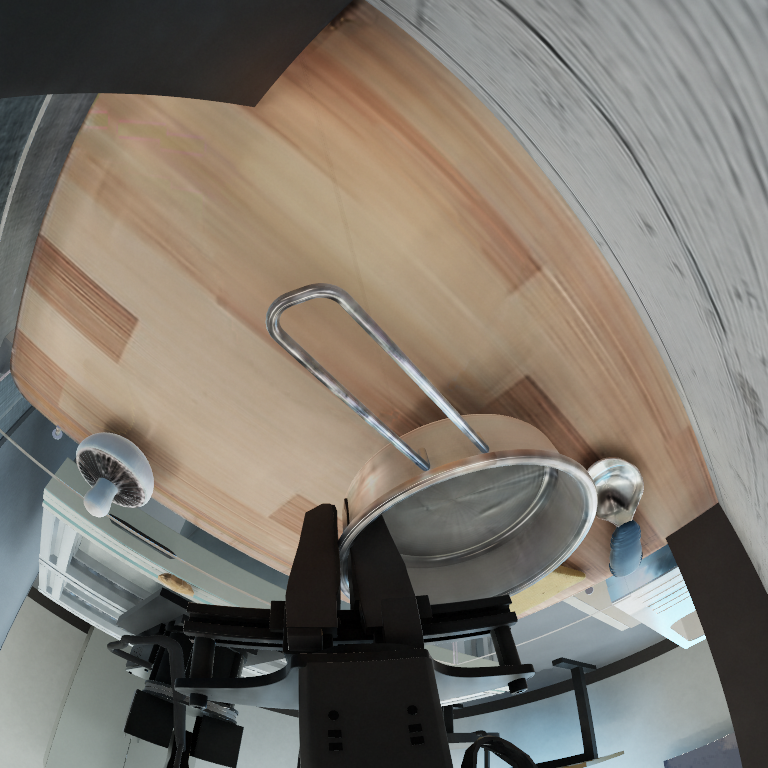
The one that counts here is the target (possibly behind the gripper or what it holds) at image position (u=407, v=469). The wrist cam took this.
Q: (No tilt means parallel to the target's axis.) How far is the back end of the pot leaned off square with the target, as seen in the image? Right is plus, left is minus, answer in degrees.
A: 10°

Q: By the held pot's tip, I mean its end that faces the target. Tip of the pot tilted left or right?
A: Left

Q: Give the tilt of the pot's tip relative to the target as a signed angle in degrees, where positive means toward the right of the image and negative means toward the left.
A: -10°

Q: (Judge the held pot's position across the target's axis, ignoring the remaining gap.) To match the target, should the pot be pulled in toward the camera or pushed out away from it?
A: Pushed out

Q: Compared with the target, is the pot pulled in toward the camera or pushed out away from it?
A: Pulled in

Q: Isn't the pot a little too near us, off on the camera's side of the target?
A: Yes

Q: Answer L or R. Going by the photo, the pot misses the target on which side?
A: R

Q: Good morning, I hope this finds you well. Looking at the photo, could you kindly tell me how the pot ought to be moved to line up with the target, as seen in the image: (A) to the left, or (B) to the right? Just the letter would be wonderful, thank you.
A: A
